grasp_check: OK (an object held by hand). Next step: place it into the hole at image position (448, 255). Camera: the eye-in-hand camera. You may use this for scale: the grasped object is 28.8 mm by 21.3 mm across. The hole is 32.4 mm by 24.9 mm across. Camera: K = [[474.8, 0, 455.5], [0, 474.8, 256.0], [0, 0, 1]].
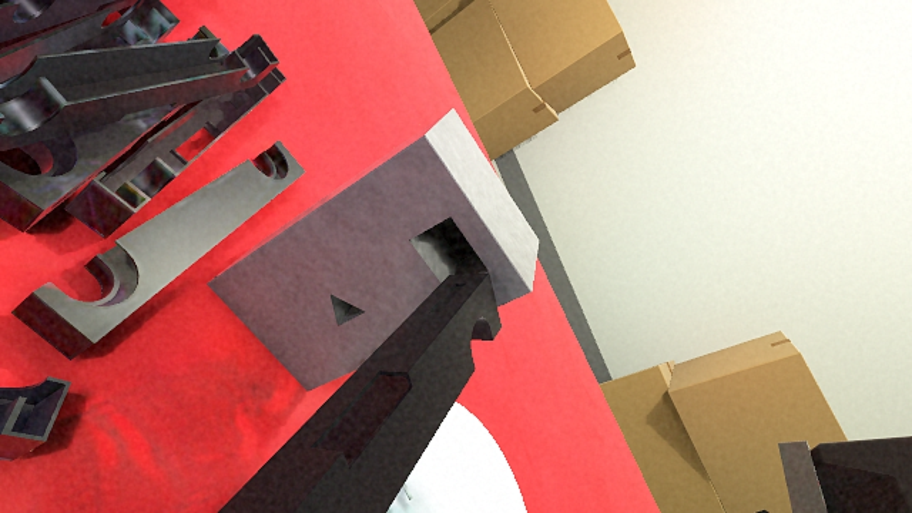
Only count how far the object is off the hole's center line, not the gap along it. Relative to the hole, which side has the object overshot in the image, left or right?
Right

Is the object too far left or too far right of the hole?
right
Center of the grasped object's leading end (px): [475, 300]
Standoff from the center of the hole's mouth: 4.8 mm

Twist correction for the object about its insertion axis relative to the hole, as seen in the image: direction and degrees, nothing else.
counterclockwise 19°

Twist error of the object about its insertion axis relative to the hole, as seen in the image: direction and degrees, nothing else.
clockwise 19°
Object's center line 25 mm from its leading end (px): [454, 327]

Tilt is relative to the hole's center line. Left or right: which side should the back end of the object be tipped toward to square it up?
Right

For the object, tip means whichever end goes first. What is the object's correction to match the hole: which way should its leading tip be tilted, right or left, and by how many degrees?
Left, 12 degrees

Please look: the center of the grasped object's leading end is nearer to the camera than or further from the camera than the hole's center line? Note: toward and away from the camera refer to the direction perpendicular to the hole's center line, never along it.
Further

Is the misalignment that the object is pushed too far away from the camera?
Yes
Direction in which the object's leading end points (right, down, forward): [0.40, -0.39, 0.83]
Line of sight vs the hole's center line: 31 degrees
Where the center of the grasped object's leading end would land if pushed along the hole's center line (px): [477, 295]
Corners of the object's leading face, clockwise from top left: [449, 275], [489, 272], [502, 326], [462, 326]
